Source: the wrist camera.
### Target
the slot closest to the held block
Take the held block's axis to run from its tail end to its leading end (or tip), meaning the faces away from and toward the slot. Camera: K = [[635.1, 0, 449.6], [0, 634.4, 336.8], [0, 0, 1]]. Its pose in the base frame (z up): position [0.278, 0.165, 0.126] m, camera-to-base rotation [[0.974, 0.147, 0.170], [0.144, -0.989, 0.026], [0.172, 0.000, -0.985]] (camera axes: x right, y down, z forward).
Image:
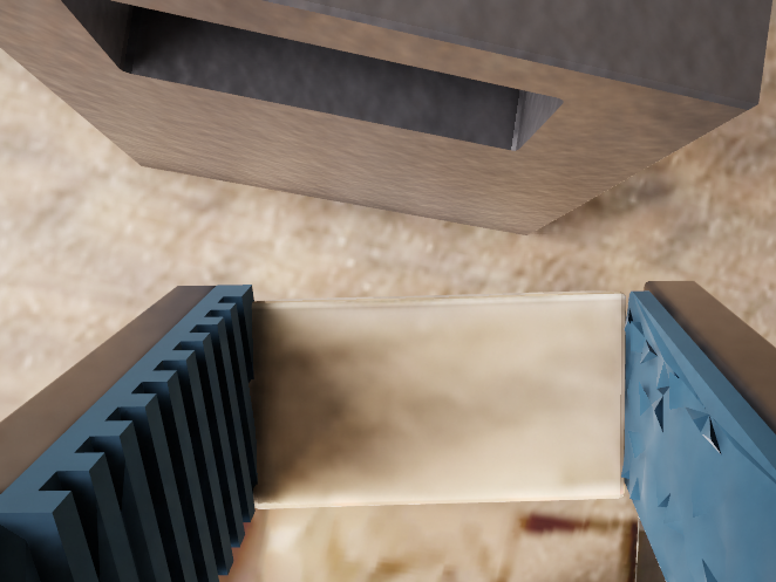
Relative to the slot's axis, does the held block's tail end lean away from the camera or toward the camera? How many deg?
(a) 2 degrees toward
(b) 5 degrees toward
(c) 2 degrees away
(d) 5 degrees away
d
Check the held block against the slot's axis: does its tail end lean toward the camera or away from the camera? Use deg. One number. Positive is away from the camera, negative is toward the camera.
5
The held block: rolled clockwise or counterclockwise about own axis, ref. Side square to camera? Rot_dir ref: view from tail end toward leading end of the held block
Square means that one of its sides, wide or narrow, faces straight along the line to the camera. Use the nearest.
counterclockwise
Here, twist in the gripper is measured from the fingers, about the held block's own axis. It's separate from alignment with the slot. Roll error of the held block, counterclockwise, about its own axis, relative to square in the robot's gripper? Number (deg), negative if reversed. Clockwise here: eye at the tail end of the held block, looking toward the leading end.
0
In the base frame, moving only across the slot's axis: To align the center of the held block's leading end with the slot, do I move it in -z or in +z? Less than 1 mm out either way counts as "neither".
+z
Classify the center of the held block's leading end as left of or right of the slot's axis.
right
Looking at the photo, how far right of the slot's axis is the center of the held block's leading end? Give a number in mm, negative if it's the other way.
15.7
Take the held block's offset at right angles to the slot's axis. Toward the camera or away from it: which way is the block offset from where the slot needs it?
Away
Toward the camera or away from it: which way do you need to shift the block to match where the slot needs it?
Toward
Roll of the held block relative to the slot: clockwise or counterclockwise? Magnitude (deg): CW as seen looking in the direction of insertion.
counterclockwise, 10 degrees
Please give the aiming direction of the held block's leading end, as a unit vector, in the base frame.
[-0.19, 0.98, 0.08]
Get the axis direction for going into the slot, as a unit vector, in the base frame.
[0.00, 1.00, 0.00]
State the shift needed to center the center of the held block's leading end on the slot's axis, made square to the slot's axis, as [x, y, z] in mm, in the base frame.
[-16.2, 0.0, 10.8]
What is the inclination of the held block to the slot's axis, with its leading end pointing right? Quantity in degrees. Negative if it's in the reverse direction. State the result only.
-11
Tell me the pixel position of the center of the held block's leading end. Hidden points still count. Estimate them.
[436, 294]
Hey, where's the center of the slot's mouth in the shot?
[327, 84]
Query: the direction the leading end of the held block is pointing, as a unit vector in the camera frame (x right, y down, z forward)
[-0.03, -1.00, -0.08]
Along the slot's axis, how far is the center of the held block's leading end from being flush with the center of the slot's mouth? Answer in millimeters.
19.0 mm
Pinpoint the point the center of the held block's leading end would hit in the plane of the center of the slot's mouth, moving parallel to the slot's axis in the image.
[458, 145]
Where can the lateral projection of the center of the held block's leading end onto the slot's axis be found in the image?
[300, 263]
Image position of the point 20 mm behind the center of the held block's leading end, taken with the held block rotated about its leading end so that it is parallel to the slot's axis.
[413, 453]
